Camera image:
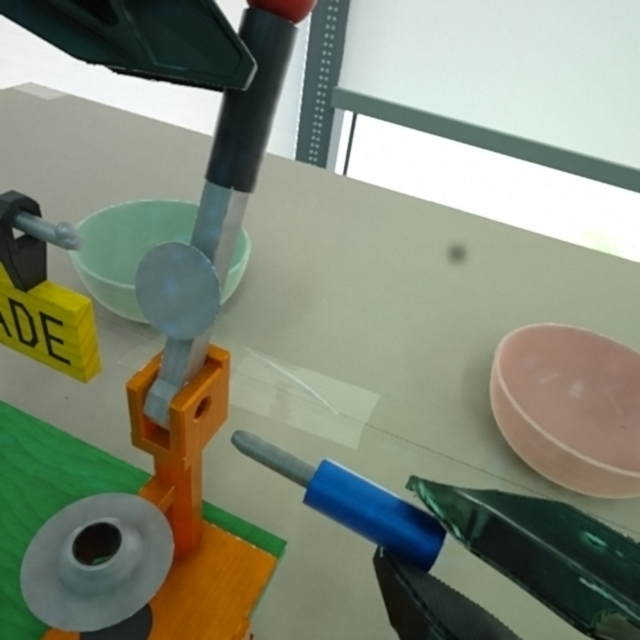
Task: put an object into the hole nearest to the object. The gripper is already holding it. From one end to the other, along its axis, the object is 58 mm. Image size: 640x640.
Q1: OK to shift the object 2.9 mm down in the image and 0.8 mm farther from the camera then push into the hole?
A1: No. That move goes the wrong way. Swing the object's tail end 3 degrees up in the image, pivoting on its leading end. Move the object 2.9 mm up in the image and 0.8 mm farther from the camera. Then push it straight in.
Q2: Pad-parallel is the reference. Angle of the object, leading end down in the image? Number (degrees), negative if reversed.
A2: 0
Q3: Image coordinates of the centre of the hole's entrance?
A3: (202, 408)
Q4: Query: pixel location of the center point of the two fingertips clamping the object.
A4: (393, 525)
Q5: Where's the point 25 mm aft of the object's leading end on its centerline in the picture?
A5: (316, 480)
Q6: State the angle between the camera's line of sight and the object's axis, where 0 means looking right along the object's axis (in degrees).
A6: 74
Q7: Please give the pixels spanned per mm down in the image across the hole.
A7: 3.8
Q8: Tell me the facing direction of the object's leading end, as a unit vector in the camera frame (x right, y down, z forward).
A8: [-0.88, -0.41, 0.24]
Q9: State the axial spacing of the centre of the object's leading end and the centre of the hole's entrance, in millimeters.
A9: 11.6
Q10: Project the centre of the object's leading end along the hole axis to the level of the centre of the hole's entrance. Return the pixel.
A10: (196, 418)
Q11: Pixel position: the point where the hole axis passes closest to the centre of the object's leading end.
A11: (239, 425)
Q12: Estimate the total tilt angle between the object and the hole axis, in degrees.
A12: 3
